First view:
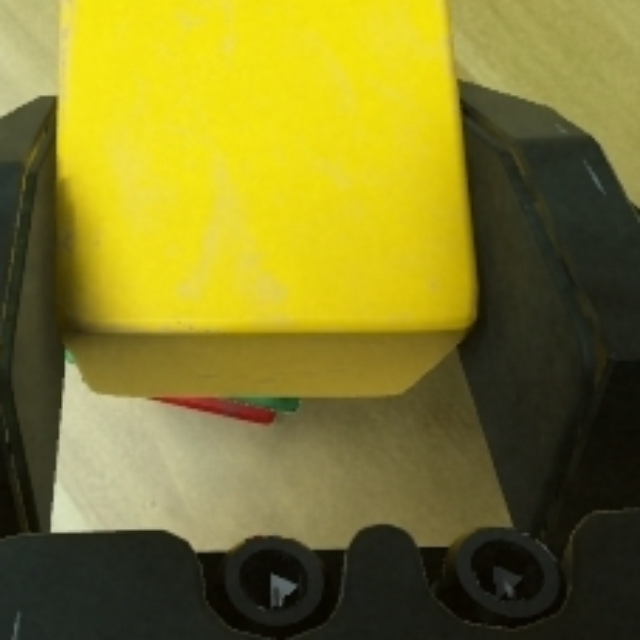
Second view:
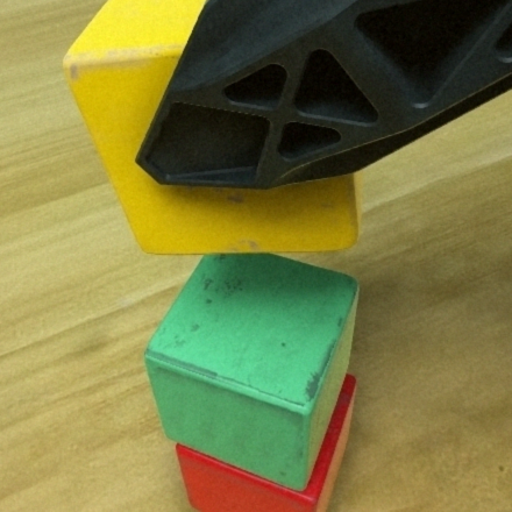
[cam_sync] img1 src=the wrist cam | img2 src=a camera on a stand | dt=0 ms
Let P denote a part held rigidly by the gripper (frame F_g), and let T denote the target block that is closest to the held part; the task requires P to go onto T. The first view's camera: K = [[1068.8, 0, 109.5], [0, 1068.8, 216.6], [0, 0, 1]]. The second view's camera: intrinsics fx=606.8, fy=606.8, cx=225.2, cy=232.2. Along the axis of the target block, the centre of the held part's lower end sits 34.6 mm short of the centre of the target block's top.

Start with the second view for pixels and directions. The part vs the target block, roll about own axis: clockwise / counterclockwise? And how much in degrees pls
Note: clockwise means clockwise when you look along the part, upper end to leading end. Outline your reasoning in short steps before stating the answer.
Across its leading end, its midline runs from (166, 191) to (363, 181)
Matched to the target block, that would run from (174, 177) to (360, 197)
So it's rolled about 13° counterclockwise
=> 13° counterclockwise
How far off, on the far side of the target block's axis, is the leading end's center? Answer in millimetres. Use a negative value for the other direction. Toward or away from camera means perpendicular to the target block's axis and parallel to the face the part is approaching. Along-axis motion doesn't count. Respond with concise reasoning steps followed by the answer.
Leading end at (260, 186), target block at (255, 312)
Gap along the axis ≈ 34.6 mm
Pushed straight on, it lands at (264, 297)
Its miss has a component of 14.9 px away from the camera
Scale that way ≈ 3.31 px/mm
Offset = 14.9 / 3.31 = 4.5 mm
=> +4.5
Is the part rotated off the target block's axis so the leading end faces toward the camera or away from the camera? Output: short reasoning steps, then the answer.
If it were straight, the part would be seen about 50° from end-on
It's seen about 53° from end-on
Its upper end leans 53 - 50 = 3° away from the camera, so its leading end points toward the camera
=> Toward
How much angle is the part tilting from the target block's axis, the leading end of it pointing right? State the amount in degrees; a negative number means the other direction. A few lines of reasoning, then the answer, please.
Leading end at (260, 186)
10 mm back along its center line: (251, 145)
If it were straight, that would be at (259, 145)
The difference has a component of 7.7 px left
At about 5.31 px/mm, that's 7.7 / 5.31 = 1.5 mm
Its upper end leans asin(1.5 / 10) = 9° that way, so its leading end points right
=> +9
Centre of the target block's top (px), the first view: (203, 269)
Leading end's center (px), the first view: (239, 248)
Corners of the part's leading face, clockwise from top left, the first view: (91, 114), (380, 107), (403, 397), (88, 399)
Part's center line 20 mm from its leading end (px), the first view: (247, 198)
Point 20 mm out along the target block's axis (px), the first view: (203, 253)
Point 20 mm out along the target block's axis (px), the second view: (252, 253)
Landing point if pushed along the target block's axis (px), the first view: (233, 277)
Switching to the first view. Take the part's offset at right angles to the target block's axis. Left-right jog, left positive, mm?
4.8 mm
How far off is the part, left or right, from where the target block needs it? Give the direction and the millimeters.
4.8 mm right
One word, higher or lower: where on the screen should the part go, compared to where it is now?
higher
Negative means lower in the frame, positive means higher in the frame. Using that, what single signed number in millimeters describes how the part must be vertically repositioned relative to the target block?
+1.4 mm
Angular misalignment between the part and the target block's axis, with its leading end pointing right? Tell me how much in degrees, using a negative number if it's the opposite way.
-1
